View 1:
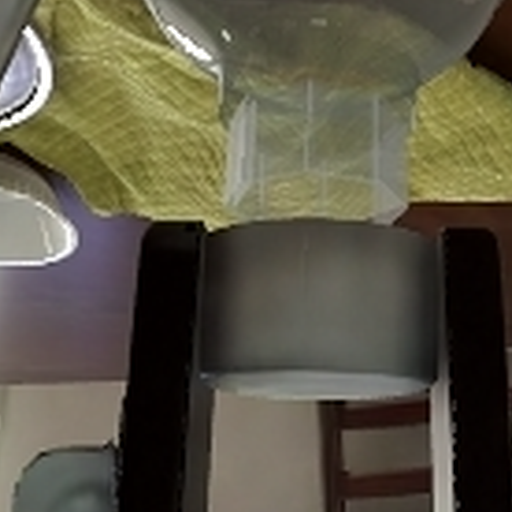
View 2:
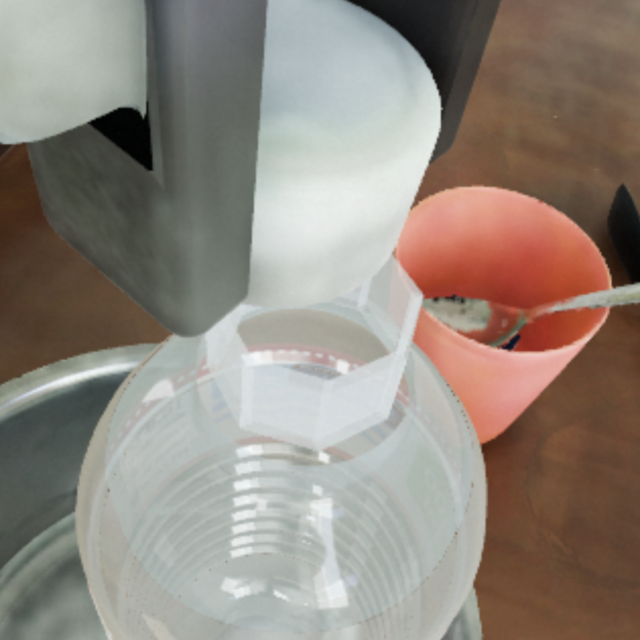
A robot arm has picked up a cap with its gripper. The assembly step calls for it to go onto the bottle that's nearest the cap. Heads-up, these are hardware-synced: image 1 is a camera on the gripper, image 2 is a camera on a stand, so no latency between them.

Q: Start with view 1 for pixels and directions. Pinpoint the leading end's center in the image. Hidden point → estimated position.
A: x=316, y=251
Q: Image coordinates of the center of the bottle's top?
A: x=315, y=208
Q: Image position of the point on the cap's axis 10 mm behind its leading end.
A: x=315, y=331
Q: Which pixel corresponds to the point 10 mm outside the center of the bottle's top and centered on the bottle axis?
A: x=313, y=279
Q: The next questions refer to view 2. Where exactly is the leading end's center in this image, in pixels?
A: x=267, y=193
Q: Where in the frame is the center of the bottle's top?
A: x=318, y=298
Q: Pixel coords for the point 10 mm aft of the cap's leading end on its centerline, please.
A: x=280, y=124
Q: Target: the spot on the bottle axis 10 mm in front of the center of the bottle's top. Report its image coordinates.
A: x=327, y=237
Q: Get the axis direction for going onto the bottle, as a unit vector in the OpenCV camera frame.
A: [-0.15, 0.65, 0.74]
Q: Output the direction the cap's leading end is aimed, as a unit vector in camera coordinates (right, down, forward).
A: [-0.23, 0.59, 0.77]
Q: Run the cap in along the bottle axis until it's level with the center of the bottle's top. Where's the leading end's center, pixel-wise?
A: x=263, y=252
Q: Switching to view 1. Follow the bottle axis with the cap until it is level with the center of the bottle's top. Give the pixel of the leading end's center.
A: x=318, y=180
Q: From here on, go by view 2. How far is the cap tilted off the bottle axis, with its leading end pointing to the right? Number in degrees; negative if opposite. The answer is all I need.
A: -5
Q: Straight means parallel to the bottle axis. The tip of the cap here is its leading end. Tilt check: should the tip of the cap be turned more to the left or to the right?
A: right
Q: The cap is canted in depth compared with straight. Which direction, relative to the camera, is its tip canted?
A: Away from the camera
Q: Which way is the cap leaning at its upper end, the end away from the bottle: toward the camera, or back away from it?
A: Toward the camera
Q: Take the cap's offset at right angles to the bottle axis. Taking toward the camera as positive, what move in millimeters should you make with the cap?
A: 6.0 mm
